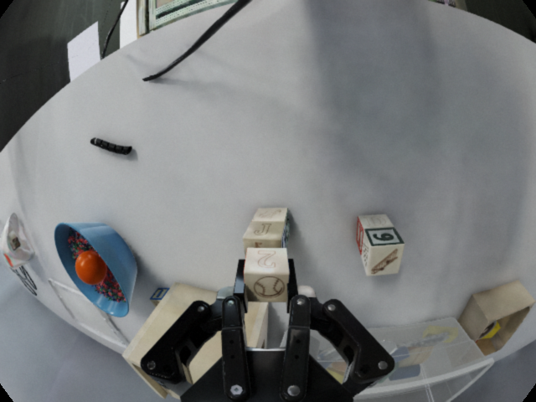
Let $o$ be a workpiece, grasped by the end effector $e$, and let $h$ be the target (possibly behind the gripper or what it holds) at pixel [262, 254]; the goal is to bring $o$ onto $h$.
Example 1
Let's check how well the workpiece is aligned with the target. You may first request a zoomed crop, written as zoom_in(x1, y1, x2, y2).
zoom_in(210, 210, 310, 310)
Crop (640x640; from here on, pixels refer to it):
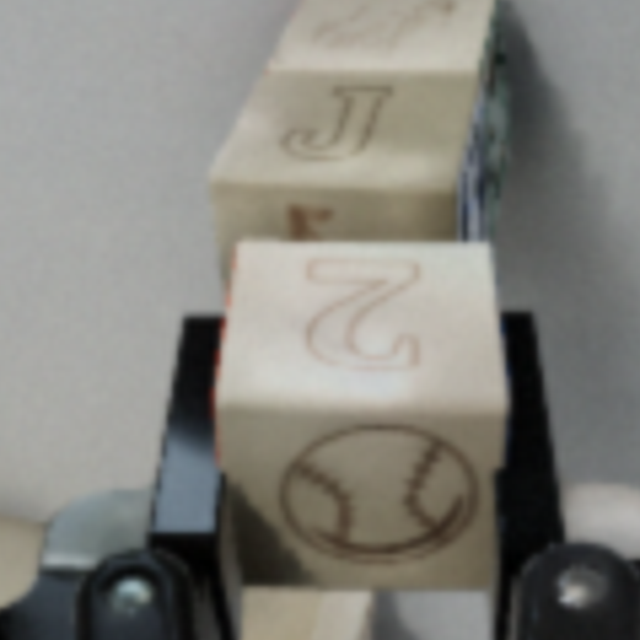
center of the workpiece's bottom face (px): (363, 335)
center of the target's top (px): (337, 282)
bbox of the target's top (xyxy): [203, 175, 465, 381]
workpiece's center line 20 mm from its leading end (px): (361, 443)
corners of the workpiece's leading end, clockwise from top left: (236, 234), (492, 237), (479, 425), (245, 422)
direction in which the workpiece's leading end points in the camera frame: [0.00, -0.38, 0.93]
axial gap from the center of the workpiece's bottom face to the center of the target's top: 4.7 mm
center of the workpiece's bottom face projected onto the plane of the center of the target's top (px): (370, 314)
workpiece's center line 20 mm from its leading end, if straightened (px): (331, 440)
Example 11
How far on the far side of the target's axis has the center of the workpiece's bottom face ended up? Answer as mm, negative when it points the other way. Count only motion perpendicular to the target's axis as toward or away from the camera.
3.3
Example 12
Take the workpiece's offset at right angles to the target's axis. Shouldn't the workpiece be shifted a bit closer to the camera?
Yes
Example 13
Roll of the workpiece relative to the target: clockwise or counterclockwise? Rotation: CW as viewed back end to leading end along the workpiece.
clockwise
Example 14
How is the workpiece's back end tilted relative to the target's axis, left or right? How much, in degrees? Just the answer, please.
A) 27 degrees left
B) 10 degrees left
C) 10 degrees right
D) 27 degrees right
C
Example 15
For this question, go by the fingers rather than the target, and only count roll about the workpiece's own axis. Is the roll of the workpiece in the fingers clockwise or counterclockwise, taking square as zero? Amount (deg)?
2 degrees clockwise
